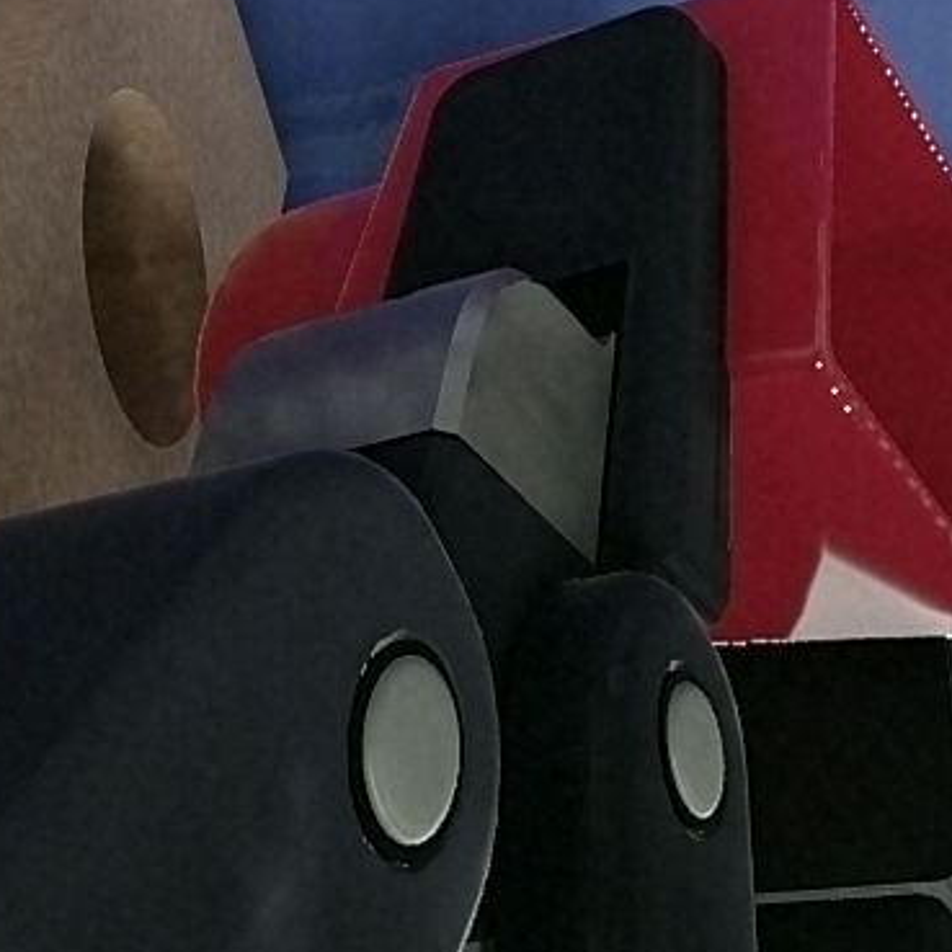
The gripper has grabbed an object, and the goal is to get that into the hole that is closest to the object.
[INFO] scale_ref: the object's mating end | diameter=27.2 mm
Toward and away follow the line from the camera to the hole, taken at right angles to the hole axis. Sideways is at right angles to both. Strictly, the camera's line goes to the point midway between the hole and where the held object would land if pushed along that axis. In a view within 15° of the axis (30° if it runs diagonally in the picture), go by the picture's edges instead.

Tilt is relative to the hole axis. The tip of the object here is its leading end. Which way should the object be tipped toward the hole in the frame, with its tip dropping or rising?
dropping

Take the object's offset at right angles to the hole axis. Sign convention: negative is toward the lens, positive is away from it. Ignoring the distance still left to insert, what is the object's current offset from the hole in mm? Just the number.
-5.5

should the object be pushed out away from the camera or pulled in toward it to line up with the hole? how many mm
pushed out away from the camera, 5.5 mm

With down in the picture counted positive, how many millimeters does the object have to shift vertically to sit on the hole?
-12.2 mm

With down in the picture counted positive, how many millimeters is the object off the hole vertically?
12.2 mm

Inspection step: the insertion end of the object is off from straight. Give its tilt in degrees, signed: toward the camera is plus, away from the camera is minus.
-29°

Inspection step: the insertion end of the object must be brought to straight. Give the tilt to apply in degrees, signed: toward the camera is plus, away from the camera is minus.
29°

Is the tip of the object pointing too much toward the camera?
No
